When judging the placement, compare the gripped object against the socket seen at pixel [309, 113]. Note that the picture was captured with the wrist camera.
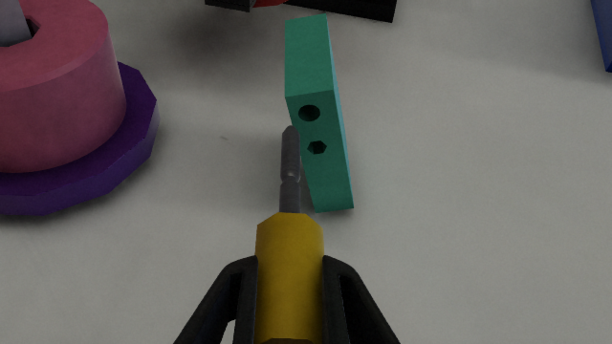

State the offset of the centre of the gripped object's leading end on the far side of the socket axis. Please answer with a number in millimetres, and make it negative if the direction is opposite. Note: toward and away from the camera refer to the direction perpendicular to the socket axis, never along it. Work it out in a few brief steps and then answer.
Leading end at (291, 129), socket at (309, 113)
Gap along the axis ≈ 16.7 mm
Pushed straight in, it lands at (290, 97)
Its miss has a component of 16.4 px closer to the camera
Scale that way ≈ 2.15 px/mm
Offset = 16.4 / 2.15 = 7.6 mm
=> -7.6
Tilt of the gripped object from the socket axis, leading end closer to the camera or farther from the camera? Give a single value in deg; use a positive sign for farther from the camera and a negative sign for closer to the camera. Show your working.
Leading end at (291, 129)
50 mm back along its center line: (289, 241)
If it were straight, that would be at (292, 255)
The difference has a component of 12.5 px closer to the camera
At about 2.17 px/mm, that's 12.5 / 2.17 = 5.8 mm
Its back end leans asin(5.8 / 50) = 7° that way, so its leading end points farther from the camera
=> 7
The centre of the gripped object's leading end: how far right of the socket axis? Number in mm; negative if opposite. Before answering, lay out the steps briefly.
Leading end at (291, 129), socket at (309, 113)
Gap along the axis ≈ 16.7 mm
Pushed straight in, it lands at (290, 97)
Its miss has a component of 18.0 px left
Scale that way ≈ 2.76 px/mm
Offset = 18.0 / 2.76 = 6.5 mm
=> -6.5
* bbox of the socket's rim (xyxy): [298, 104, 320, 121]
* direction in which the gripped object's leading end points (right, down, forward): [-0.01, -0.65, 0.76]
